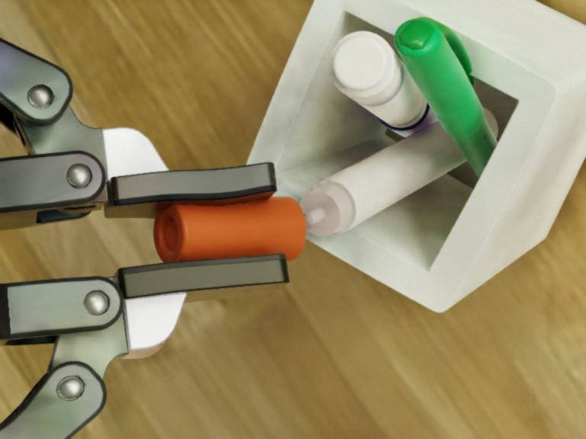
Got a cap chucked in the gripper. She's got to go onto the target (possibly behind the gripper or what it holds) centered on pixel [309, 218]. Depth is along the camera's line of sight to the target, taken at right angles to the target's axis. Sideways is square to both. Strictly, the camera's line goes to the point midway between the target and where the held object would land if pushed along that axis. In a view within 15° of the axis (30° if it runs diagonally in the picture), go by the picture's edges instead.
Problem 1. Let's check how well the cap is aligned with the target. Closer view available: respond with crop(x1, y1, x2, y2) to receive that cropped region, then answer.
crop(190, 130, 390, 330)
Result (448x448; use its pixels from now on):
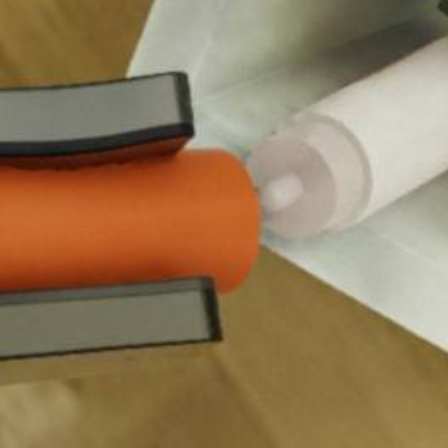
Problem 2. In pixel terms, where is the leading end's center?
[218, 221]
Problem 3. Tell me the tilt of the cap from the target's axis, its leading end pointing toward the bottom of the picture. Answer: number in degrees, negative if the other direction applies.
18
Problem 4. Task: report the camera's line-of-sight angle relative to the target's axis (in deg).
27°
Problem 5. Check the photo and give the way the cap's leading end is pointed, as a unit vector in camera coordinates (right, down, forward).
[0.82, -0.03, 0.57]
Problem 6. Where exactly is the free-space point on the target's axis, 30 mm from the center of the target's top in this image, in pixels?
[146, 254]
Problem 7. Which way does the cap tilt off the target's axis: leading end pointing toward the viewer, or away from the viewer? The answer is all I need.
Toward
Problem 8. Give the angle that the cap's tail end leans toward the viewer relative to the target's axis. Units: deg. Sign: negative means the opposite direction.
-25
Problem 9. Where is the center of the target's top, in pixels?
[267, 198]
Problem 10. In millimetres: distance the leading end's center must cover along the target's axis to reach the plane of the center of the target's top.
12.3 mm
